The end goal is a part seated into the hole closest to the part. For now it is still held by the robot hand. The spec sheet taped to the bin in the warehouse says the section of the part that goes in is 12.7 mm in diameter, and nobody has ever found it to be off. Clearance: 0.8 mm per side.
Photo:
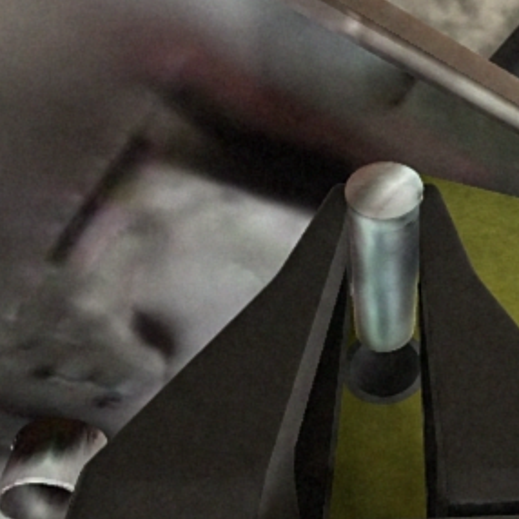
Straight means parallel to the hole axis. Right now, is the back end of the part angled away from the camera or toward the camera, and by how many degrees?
Toward the camera, 3.9 degrees

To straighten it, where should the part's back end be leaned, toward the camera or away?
It should be leaned away from the camera.

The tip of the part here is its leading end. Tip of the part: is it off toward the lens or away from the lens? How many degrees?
Away from the lens, 3.9°

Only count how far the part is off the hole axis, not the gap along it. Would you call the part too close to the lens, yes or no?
No

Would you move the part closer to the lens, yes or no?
Yes

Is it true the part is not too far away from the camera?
No
